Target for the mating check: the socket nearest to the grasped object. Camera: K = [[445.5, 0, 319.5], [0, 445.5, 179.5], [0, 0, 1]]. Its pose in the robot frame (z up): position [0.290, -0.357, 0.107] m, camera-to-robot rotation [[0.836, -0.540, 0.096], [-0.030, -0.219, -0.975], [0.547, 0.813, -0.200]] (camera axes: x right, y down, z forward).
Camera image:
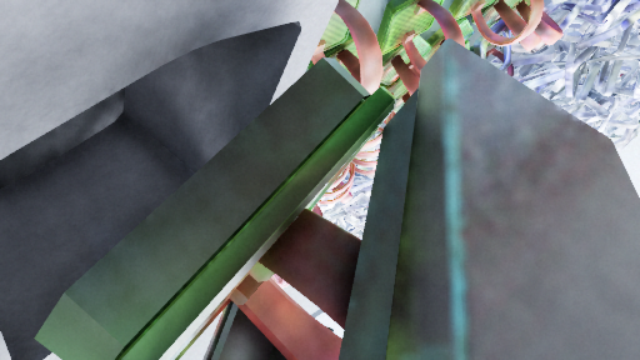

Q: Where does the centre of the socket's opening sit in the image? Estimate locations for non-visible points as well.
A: (159, 202)
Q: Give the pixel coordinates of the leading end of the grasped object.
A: (206, 217)
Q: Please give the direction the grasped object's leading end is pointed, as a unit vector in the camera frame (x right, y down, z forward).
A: [-0.75, -0.66, 0.04]
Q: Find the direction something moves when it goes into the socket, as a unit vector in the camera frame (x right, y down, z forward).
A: [-0.77, -0.63, 0.11]
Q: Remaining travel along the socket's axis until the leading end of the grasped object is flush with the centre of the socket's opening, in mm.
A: 5.6 mm
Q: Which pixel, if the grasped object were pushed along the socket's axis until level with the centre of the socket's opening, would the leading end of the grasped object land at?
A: (176, 191)
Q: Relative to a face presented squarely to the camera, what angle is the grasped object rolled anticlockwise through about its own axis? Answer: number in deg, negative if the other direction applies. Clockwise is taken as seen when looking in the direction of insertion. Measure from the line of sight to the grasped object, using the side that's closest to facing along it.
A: -12
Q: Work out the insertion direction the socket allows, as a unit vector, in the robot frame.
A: [-0.29, 0.06, -0.95]
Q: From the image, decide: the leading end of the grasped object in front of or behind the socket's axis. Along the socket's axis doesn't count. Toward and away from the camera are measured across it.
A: Behind
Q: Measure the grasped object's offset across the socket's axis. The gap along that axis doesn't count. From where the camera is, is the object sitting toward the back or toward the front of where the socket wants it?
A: back
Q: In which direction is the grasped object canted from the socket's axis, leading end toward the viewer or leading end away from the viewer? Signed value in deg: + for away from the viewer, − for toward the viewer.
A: -4
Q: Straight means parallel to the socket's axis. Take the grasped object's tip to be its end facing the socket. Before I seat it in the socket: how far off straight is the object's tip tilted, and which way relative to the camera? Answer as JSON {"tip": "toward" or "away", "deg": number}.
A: {"tip": "toward", "deg": 4}
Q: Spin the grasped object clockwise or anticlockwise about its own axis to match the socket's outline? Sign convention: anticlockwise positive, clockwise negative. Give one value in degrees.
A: -19
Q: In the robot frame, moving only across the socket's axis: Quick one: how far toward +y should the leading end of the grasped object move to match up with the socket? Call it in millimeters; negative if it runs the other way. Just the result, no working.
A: 2.3
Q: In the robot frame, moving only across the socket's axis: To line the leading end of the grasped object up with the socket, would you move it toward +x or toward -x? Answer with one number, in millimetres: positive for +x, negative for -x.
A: -2.2
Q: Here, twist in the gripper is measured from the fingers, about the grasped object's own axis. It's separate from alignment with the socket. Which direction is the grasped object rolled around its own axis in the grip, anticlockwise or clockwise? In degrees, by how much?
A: 19° anticlockwise
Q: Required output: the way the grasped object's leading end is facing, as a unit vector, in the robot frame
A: [-0.27, 0.12, -0.95]
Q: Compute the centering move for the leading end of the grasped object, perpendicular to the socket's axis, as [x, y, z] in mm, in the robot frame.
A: [-2.2, 2.3, 0.8]
